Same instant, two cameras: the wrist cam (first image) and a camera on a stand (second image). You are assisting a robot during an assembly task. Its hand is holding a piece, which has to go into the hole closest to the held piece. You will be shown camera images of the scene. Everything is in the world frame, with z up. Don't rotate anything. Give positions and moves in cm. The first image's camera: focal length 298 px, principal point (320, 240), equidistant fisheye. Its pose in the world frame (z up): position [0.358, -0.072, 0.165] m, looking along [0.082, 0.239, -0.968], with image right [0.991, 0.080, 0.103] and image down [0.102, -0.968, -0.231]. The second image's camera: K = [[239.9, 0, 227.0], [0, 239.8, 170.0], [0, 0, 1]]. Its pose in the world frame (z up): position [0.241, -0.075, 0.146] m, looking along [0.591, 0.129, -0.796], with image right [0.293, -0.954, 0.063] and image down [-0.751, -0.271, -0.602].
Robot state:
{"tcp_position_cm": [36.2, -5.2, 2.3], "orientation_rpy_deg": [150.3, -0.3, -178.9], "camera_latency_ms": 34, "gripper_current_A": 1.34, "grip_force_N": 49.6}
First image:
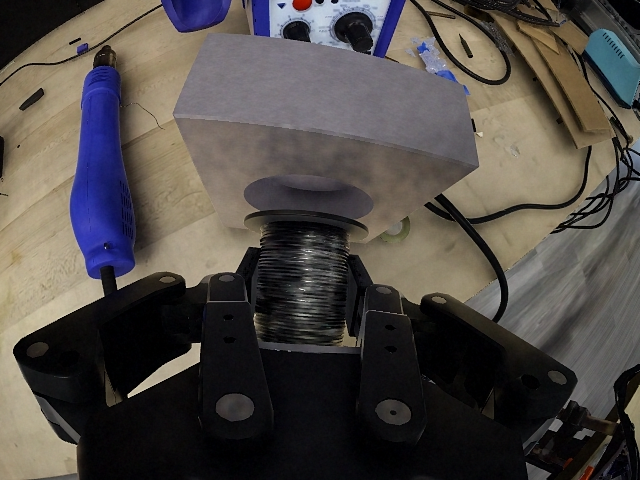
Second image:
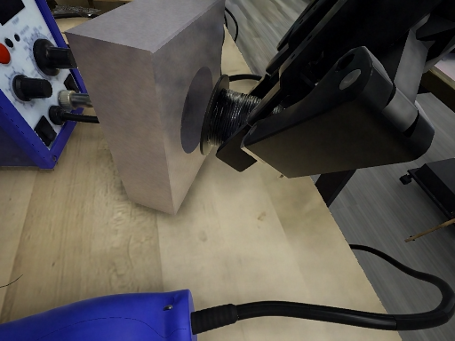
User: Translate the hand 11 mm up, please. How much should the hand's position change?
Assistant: [0.0, 0.0, 1.1]
